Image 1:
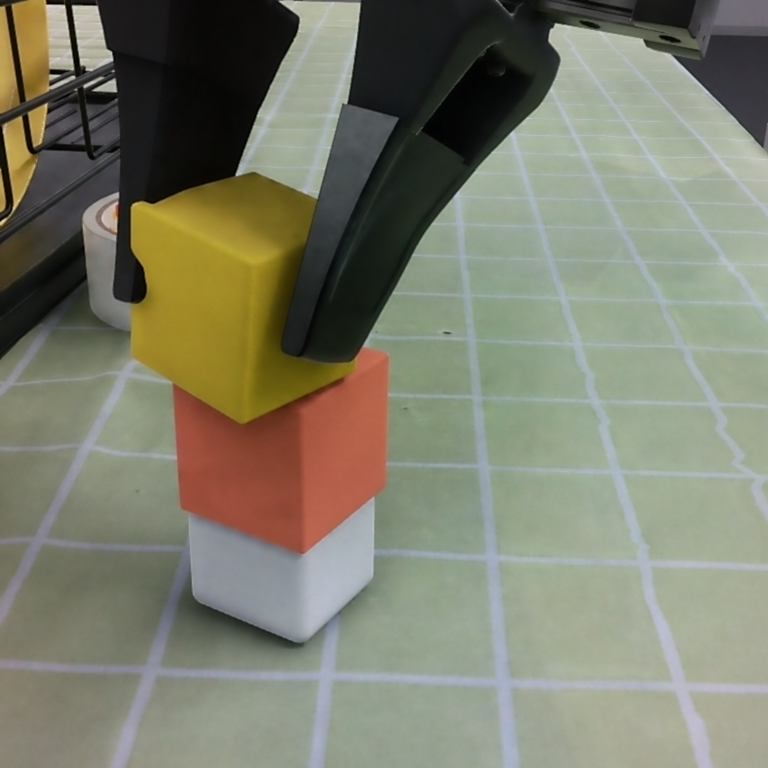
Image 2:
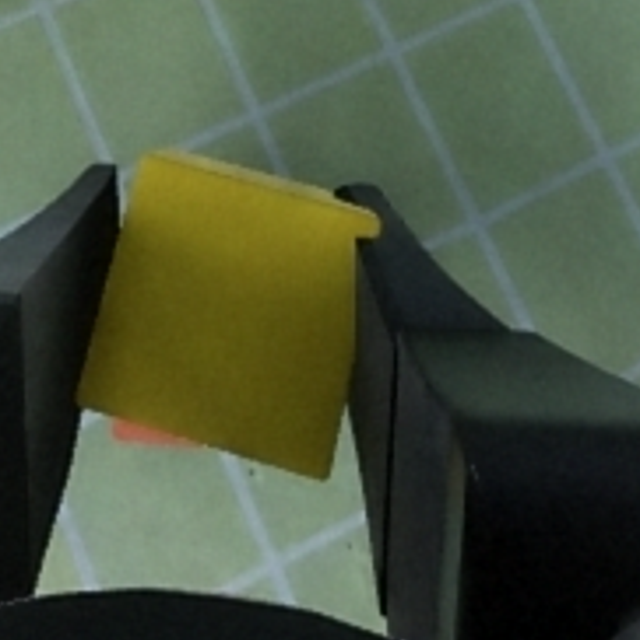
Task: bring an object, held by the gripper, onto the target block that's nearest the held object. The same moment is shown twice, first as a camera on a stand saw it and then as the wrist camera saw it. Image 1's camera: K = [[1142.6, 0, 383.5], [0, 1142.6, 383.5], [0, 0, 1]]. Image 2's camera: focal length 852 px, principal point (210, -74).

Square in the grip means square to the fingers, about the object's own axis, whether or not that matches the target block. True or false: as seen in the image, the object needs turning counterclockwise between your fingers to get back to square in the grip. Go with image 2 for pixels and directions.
True

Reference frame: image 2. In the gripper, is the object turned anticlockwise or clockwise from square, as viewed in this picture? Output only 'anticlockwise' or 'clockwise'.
clockwise

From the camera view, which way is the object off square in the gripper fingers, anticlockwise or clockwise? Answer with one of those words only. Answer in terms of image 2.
clockwise

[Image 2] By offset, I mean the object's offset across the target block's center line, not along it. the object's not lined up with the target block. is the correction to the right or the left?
to the left

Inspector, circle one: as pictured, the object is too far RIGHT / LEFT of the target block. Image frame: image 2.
Right

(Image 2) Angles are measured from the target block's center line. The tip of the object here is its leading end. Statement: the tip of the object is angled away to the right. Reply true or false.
true

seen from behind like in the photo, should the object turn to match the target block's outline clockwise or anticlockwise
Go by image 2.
anticlockwise

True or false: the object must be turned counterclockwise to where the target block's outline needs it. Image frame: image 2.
True

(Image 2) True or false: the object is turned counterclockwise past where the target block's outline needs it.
False

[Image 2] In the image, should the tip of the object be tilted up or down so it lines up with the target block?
up

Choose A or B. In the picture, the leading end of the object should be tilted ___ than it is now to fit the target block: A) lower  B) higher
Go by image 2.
B

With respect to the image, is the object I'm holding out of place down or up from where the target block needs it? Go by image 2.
up

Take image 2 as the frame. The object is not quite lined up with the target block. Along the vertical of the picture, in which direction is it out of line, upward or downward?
Upward

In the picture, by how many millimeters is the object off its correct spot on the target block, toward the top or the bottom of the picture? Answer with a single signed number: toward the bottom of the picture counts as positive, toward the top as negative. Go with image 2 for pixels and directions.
-12.2 mm
